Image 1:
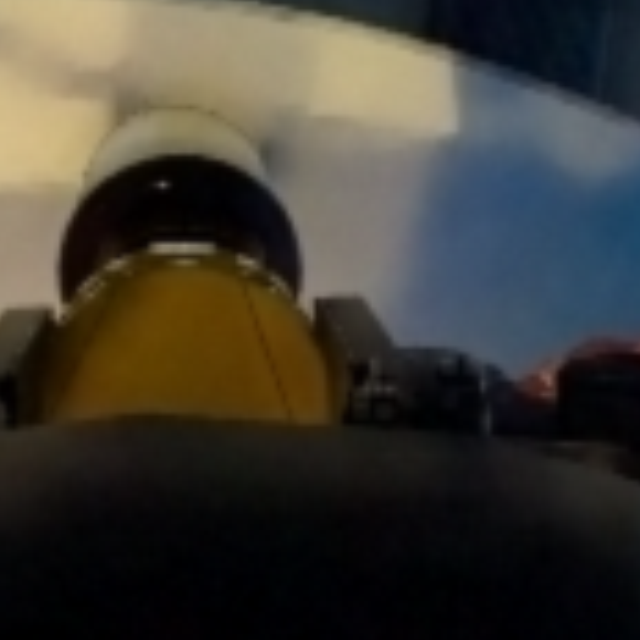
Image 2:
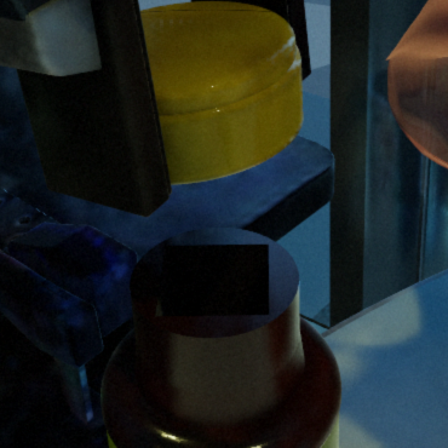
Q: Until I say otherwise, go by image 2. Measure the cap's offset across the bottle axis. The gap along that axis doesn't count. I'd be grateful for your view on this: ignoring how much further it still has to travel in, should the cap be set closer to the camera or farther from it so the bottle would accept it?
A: closer
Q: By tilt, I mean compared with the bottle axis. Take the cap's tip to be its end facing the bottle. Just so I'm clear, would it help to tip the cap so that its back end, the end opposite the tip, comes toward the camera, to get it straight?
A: Yes
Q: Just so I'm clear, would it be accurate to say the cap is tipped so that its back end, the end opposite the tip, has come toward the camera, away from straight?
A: No
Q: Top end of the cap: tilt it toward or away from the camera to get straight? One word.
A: toward
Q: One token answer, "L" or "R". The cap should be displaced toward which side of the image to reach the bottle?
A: R
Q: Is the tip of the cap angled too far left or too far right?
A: Too far right
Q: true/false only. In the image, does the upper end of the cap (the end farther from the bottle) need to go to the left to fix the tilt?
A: false
